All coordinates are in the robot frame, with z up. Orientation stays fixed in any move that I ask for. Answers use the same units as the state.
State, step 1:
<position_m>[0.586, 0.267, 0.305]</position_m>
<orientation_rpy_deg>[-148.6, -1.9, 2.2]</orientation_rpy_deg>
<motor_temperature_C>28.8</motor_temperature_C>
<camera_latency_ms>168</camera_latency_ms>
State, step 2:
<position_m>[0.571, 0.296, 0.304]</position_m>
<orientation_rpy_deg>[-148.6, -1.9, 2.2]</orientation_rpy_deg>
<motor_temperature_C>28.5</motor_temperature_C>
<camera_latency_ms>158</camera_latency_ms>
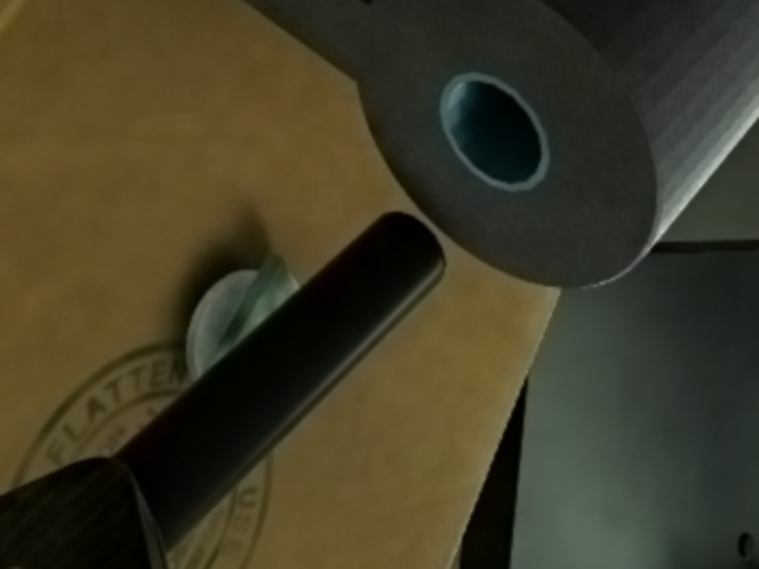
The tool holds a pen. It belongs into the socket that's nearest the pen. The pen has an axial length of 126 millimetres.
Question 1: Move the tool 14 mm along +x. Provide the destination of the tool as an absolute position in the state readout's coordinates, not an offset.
[0.585, 0.296, 0.304]
